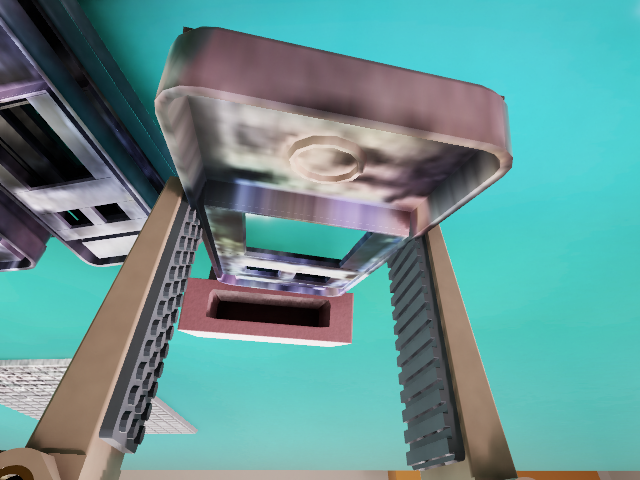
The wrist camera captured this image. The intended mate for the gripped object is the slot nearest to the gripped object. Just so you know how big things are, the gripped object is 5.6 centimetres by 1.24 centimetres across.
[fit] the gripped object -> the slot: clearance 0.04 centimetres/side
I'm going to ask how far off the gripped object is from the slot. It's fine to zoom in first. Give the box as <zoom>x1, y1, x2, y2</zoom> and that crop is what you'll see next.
<zoom>130, 90, 490, 450</zoom>
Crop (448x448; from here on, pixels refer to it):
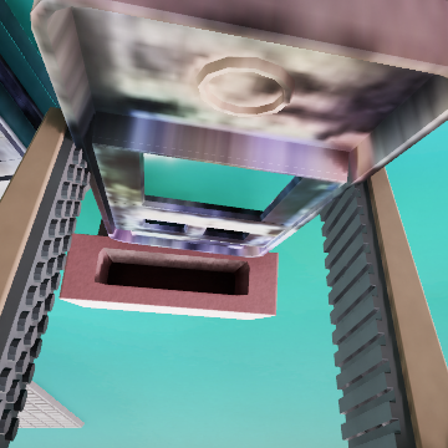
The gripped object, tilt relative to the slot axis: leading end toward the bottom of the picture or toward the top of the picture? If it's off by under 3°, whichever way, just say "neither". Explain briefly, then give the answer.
Leading end at (188, 234)
50 mm back along its center line: (203, 195)
If it were straight, that would be at (198, 198)
The difference has a component of 2.3 px toward the top of the picture
At about 3.45 px/mm, that's 2.3 / 3.45 = 0.7 mm
Its tail end leans asin(0.7 / 50) = 1° that way, so its leading end points toward the bottom of the picture
Answer: neither
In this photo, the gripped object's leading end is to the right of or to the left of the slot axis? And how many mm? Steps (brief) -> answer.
Leading end at (188, 234), slot at (174, 272)
Gap along the axis ≈ 2.4 mm
Pushed straight in, it lands at (187, 235)
Its miss has a component of 12.0 px right
Scale that way ≈ 2.65 px/mm
Offset = 12.0 / 2.65 = 4.5 mm
Answer: 4.5 mm right
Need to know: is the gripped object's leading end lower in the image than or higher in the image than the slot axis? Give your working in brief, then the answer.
Leading end at (188, 234), slot at (174, 272)
Gap along the axis ≈ 2.4 mm
Pushed straight in, it lands at (187, 235)
Its miss has a component of 36.6 px toward the top of the picture
Scale that way ≈ 2.63 px/mm
Offset = 36.6 / 2.63 = 13.9 mm
Answer: Higher
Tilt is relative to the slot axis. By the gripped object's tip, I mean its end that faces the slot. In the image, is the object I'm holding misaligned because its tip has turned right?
No
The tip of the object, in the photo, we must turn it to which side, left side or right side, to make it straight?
right
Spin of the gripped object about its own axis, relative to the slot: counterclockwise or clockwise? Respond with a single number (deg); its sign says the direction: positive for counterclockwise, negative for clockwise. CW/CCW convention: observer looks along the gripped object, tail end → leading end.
-1
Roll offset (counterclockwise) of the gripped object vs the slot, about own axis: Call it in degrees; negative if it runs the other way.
-1
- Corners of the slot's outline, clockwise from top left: (99, 247), (250, 261), (248, 296), (93, 283)
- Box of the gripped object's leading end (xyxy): [119, 211, 252, 257]
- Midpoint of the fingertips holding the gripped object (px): (217, 157)
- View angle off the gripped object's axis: 13°
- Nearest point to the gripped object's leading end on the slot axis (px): (174, 271)
